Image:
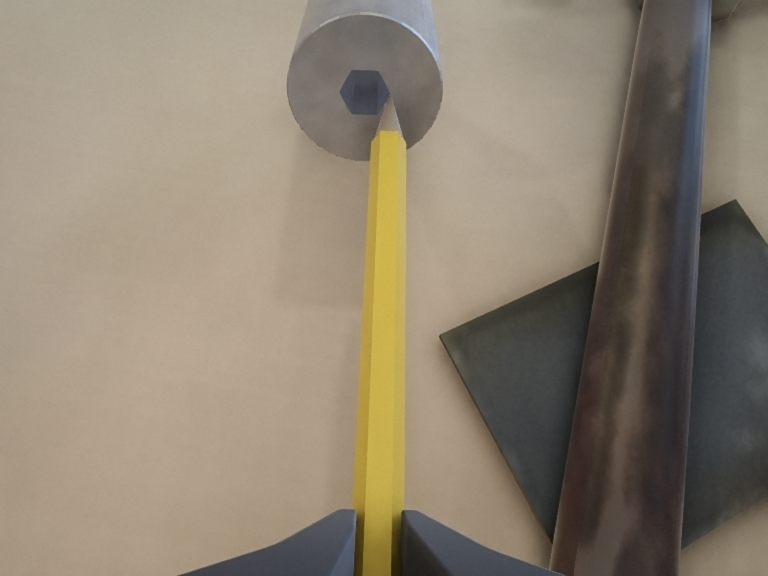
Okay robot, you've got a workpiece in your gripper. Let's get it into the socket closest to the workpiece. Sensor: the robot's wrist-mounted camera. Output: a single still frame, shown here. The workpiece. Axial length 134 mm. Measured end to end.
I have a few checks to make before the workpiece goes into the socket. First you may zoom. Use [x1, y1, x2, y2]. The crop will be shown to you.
[330, 30, 480, 180]
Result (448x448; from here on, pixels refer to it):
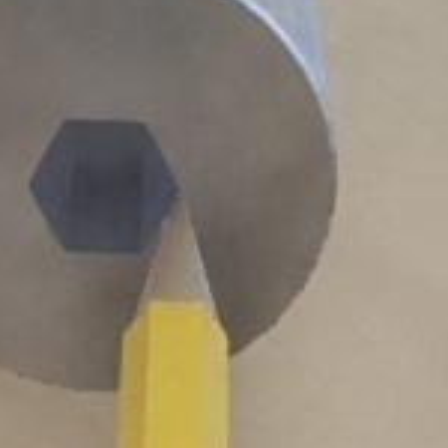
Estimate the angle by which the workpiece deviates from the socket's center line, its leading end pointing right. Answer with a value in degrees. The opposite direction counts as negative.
0
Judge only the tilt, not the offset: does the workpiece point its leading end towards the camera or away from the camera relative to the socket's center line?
towards
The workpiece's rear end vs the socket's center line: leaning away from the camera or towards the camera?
away
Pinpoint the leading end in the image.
(179, 201)
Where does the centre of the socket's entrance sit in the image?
(103, 188)
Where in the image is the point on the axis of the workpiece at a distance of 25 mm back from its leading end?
(173, 419)
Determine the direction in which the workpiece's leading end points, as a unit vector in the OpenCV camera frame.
[0.02, -0.79, 0.61]
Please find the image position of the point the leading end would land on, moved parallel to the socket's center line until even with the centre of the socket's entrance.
(179, 186)
